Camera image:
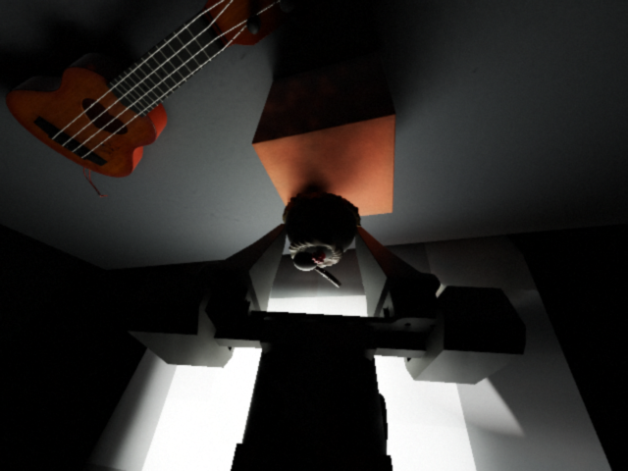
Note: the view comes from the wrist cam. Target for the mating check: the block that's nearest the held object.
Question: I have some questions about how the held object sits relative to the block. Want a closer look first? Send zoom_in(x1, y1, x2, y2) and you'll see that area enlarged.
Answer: zoom_in(180, 20, 500, 340)
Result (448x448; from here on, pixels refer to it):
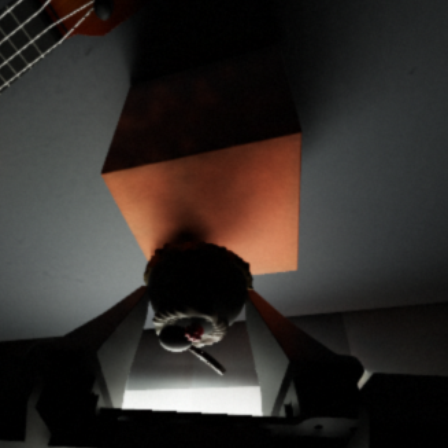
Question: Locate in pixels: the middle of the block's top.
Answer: (212, 228)
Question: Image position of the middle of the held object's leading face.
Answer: (198, 278)
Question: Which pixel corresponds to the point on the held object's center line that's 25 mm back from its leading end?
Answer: (196, 313)
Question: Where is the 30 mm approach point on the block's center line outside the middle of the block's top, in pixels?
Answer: (211, 266)
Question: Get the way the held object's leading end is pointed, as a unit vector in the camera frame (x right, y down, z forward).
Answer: [0.08, -0.83, 0.56]
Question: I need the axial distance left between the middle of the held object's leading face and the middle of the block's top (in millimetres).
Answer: 26.9
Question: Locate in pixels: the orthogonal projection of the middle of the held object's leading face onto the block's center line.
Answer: (211, 262)
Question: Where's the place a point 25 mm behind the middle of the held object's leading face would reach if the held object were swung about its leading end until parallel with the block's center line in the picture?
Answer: (196, 313)
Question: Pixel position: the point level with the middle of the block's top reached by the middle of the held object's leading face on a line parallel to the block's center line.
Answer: (200, 245)
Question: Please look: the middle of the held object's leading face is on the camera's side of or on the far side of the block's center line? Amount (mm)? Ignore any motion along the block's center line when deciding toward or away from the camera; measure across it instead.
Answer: 14.9 mm to the far side
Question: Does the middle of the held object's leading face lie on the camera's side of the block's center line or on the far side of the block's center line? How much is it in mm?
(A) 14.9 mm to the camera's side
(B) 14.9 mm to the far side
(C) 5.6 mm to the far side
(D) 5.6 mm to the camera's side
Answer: B
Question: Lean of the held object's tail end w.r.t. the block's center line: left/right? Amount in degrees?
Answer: 1 deg left
